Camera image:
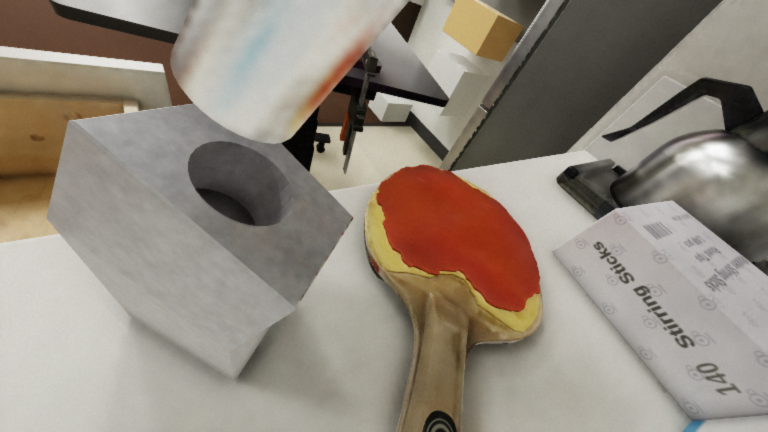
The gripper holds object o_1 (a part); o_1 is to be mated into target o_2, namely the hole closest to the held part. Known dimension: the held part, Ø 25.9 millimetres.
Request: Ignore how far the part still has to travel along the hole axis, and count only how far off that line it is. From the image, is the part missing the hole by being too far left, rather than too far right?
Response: Yes
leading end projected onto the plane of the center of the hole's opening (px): x=204, y=154
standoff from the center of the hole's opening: 1.95 cm
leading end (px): x=239, y=100
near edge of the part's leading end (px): x=213, y=125
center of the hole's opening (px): x=248, y=182
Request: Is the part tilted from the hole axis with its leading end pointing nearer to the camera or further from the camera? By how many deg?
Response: 0 degrees
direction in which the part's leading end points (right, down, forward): [-0.72, 0.51, 0.46]
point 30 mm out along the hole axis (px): x=311, y=105
